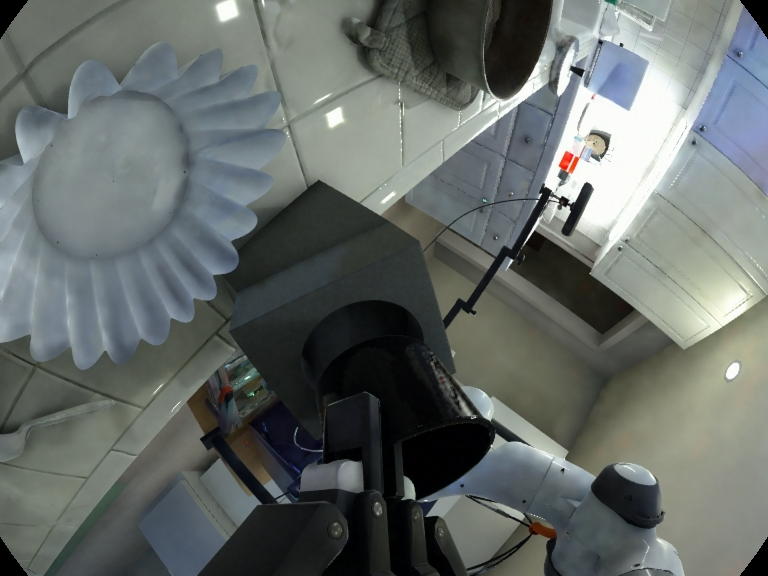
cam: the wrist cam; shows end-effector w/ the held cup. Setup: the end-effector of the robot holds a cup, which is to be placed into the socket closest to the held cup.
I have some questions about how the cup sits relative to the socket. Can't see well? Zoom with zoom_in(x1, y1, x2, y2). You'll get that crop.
zoom_in(240, 200, 560, 520)
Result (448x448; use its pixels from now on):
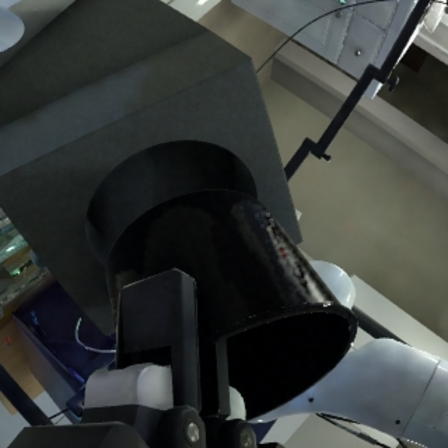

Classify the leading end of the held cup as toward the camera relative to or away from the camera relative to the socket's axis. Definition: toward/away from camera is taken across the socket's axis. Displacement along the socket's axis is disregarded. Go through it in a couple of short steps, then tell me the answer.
Leading end at [191, 254], socket at [175, 220]
Gap along the axis ≈ 14.6 mm
Pushed straight in, it lands at [181, 233]
Its miss has a component of 14.3 px away from the camera
Scale that way ≈ 1.8 px/mm
Offset = 14.3 / 1.8 = 7.9 mm
Final answer: Away

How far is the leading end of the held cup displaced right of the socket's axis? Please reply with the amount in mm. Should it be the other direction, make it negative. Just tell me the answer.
0.4

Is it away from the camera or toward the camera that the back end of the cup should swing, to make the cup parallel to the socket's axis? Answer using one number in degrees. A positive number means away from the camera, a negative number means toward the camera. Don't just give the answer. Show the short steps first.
If it were straight, the cup would be seen about 45° from end-on
It's seen about 50° from end-on
Its back end leans 50 - 45 = 5° away from the camera, so its leading end points toward the camera
Final answer: -5

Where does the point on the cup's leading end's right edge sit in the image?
[269, 219]

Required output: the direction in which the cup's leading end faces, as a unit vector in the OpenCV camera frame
[-0.32, -0.48, 0.81]
